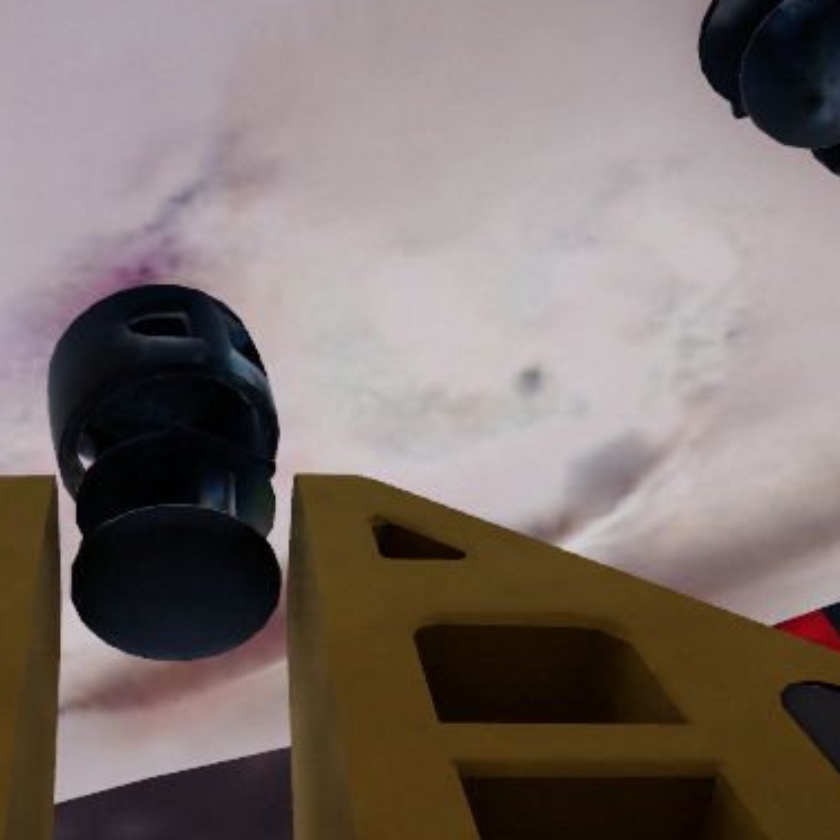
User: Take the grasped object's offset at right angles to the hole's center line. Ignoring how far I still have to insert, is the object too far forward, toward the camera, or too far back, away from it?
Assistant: It's too far forward.
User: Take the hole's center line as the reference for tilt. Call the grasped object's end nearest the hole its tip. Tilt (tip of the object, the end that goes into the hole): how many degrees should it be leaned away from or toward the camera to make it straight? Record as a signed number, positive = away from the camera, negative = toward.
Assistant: 4°
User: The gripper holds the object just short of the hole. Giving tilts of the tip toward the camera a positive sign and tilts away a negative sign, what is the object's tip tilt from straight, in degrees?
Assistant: +4°
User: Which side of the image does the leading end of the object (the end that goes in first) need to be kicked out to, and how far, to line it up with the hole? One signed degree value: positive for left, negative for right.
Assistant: 10°
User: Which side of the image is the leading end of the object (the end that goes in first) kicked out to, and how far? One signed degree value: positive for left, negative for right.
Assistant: -10°
